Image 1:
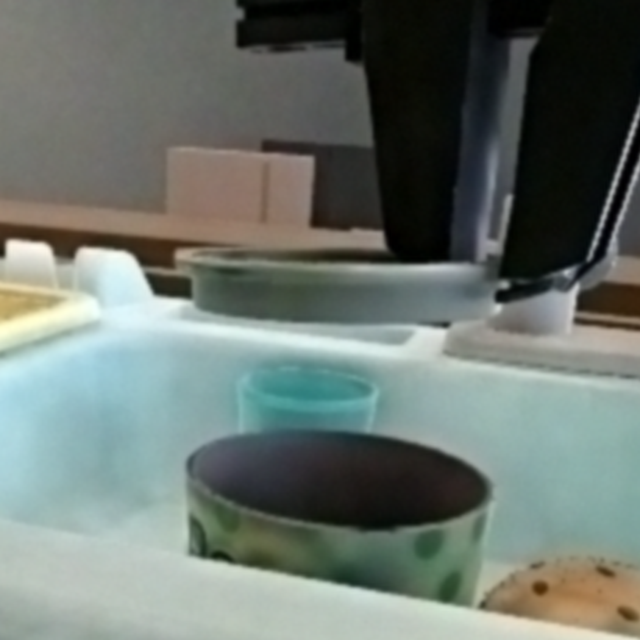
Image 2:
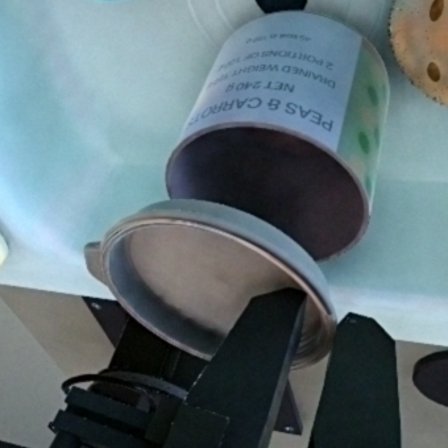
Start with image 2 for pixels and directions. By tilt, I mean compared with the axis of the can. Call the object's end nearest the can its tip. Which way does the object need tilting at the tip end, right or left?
Left

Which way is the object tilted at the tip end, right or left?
Right

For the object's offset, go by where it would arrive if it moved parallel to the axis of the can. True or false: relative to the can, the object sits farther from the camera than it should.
False

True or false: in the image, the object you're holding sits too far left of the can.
True

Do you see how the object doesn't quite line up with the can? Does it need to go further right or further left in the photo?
It needs to go further right.
